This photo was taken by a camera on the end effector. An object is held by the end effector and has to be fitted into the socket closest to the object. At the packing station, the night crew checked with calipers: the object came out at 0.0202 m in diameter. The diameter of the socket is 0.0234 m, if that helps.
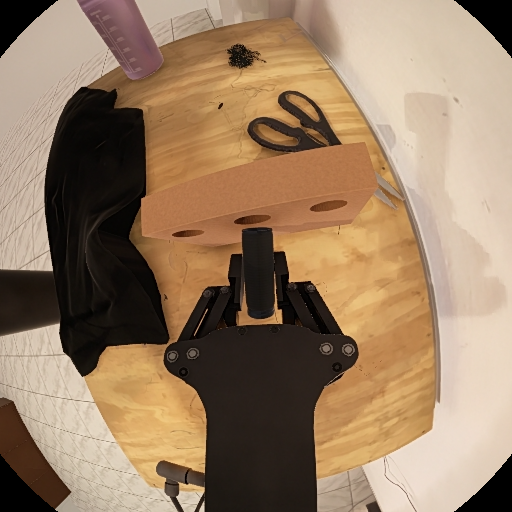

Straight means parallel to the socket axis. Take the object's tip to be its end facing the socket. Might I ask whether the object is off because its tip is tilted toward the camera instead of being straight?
Yes
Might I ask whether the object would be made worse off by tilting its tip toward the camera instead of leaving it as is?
Yes
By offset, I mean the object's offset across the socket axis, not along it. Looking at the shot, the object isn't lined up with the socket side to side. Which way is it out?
Right
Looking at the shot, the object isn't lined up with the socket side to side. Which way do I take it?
Left
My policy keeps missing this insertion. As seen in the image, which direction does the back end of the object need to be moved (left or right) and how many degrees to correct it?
Right, 5 degrees
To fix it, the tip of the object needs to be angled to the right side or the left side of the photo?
It needs to be angled to the left side.
